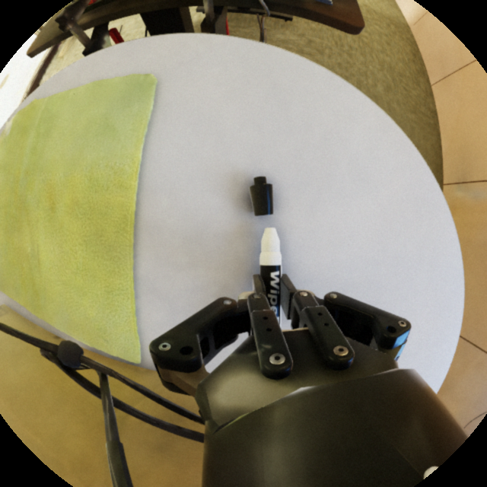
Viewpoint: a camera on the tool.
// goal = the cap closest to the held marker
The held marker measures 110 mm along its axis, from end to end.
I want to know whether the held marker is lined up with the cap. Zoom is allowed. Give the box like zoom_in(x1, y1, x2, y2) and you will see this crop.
zoom_in(220, 180, 320, 280)
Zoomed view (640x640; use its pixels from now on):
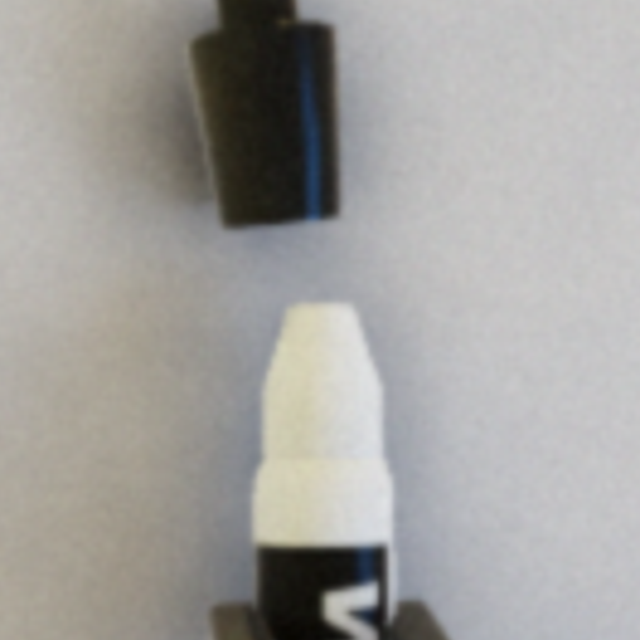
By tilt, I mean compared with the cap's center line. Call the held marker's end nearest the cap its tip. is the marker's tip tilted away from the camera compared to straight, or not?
yes
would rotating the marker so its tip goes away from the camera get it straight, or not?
no
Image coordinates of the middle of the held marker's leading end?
(321, 307)
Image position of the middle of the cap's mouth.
(280, 220)
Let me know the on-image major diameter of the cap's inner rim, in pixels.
117 px
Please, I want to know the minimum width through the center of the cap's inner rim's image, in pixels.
2 px
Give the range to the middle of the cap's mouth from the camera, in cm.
16.4 cm
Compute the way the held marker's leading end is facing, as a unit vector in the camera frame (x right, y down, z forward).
[-0.01, -1.00, 0.02]
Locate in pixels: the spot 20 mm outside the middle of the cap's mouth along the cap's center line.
(296, 379)
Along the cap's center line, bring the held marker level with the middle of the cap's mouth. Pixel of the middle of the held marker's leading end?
(312, 217)
